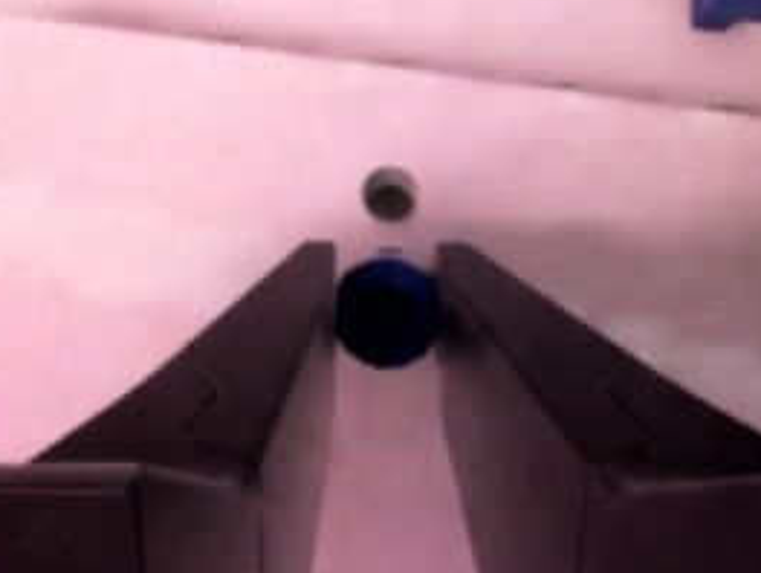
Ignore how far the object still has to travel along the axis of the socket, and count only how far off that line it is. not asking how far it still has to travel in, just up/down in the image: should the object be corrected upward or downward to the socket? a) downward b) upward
b
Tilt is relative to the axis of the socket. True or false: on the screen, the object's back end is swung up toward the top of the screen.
False
